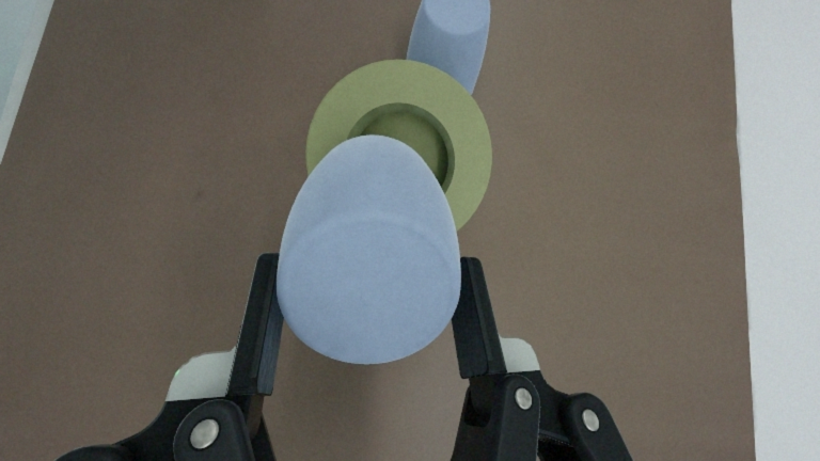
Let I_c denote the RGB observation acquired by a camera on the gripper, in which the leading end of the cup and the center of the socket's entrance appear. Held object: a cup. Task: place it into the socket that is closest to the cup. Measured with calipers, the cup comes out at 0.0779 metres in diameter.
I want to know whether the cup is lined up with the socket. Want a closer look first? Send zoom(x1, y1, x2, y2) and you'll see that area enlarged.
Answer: zoom(210, 20, 580, 390)
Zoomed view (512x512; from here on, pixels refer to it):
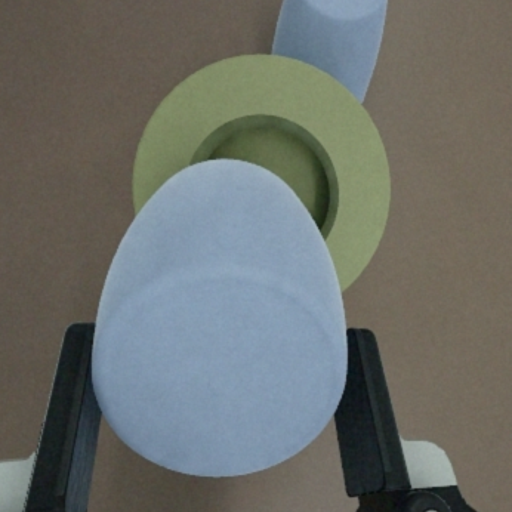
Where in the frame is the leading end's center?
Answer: (228, 248)
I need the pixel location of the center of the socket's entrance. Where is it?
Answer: (261, 198)
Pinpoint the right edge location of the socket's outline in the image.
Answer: (338, 198)
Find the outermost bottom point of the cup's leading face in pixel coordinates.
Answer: (231, 324)
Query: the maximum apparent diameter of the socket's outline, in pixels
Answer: 160 px
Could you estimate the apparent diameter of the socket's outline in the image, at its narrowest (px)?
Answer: 155 px
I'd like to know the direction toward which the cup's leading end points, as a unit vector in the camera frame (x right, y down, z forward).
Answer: [-0.11, -0.38, 0.92]
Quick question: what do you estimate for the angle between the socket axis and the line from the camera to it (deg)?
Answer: 2°
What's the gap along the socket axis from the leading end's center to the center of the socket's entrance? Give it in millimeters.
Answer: Unclear when looking along the axis: probably 18 to 39 mm. A side view would help.
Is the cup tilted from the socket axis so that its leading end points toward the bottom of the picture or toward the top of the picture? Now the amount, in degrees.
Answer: up, 8°
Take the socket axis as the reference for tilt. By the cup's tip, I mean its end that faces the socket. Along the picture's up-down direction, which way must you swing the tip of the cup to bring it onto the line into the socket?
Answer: Downward
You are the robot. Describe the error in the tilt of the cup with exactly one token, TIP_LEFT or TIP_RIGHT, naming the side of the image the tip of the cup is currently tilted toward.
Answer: TIP_LEFT
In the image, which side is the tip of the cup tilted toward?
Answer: Left
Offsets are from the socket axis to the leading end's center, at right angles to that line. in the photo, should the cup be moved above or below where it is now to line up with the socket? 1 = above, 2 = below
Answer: 1
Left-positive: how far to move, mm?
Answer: -14.3 mm
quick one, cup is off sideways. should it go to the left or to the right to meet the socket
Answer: to the right
